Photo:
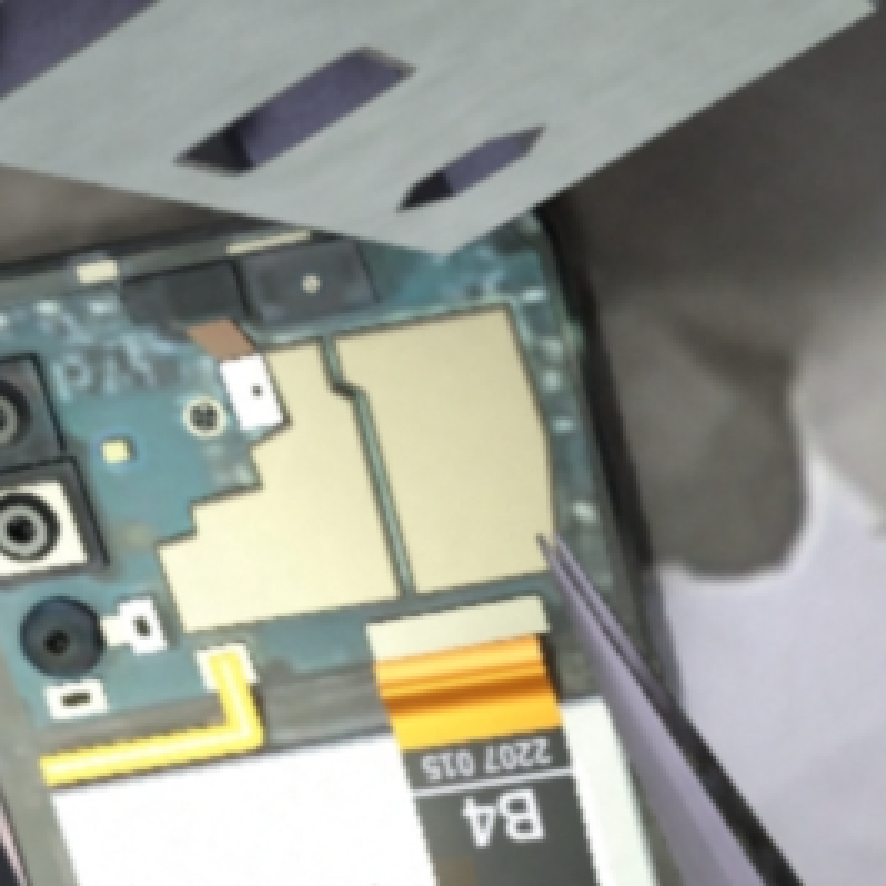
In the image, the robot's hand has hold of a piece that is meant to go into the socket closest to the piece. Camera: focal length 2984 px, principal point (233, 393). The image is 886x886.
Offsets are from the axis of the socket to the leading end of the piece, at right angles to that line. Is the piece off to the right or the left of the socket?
It's off to the right.
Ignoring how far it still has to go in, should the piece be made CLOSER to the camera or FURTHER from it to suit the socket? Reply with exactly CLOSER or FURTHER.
CLOSER
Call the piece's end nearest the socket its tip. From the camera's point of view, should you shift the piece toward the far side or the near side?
The near side
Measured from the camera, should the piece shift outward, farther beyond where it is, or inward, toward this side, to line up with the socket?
Inward
